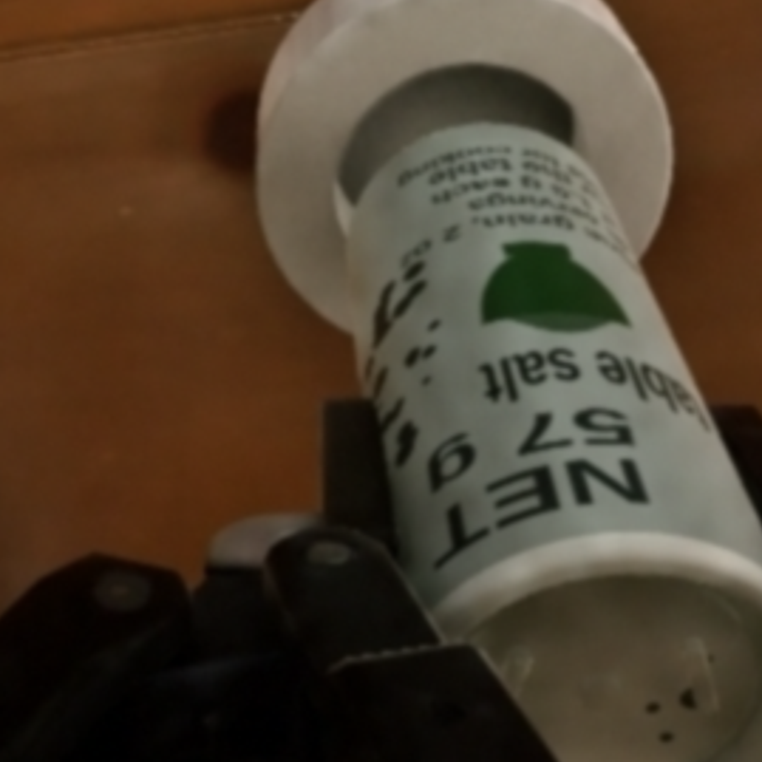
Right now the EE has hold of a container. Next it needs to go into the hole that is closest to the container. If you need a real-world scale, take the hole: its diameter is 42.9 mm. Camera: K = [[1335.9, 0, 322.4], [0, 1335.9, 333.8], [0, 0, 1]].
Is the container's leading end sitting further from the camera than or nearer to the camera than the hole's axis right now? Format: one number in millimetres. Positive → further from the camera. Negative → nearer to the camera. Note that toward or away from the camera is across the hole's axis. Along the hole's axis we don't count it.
1.8
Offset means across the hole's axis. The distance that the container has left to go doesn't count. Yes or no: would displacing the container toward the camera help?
Yes
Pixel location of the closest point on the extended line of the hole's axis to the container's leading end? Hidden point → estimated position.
(476, 231)
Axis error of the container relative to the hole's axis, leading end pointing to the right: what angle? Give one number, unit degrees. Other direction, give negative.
0
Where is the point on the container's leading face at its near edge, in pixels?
(446, 125)
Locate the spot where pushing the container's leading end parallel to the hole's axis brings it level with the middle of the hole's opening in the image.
(465, 196)
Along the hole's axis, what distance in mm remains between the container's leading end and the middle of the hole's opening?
15.8 mm
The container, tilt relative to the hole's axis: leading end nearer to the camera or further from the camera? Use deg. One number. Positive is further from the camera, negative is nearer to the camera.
0
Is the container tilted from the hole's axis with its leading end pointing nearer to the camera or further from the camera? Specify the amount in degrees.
0 deg
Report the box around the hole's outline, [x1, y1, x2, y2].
[334, 63, 594, 297]
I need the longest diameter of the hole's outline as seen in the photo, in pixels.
263 px
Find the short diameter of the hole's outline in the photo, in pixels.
231 px
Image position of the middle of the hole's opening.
(464, 186)
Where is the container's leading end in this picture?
(477, 242)
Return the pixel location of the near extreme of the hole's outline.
(432, 68)
